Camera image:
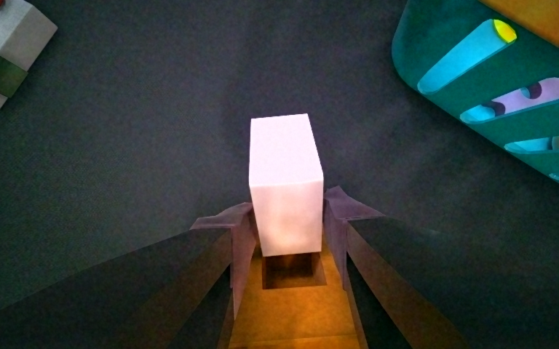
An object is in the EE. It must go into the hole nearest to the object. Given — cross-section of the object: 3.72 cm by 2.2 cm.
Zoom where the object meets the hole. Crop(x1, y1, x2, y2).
crop(180, 99, 430, 349)
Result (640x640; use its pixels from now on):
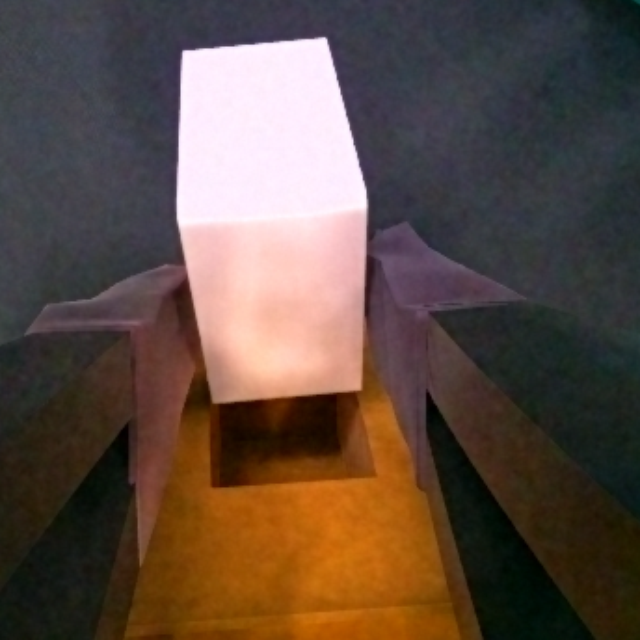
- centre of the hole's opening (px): [283, 397]
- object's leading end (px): [277, 303]
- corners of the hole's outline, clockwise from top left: [211, 338], [338, 330], [380, 476], [208, 488]
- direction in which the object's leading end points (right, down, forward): [0.07, 0.76, 0.65]
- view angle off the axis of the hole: 55°
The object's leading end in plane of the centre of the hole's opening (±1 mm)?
no
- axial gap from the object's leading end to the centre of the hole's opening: 11.7 mm
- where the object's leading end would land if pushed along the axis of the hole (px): [279, 366]
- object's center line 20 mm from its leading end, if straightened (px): [272, 186]
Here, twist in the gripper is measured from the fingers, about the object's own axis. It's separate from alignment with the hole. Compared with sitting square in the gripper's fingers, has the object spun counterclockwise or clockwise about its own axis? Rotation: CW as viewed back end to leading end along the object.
counterclockwise
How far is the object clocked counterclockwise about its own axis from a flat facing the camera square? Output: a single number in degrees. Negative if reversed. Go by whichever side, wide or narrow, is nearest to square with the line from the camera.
+1
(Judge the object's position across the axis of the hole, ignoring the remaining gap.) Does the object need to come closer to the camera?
Yes.
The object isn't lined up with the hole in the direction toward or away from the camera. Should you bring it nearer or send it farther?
Nearer
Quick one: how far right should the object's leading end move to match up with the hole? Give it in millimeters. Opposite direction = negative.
+0.3
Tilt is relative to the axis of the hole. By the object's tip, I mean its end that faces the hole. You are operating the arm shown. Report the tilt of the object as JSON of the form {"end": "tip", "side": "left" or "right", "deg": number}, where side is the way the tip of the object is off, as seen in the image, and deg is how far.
{"end": "tip", "side": "right", "deg": 2}
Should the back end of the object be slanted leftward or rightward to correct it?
It should be slanted rightward.
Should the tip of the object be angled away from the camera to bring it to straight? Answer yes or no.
no
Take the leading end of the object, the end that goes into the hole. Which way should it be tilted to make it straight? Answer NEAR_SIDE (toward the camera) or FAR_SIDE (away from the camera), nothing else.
NEAR_SIDE
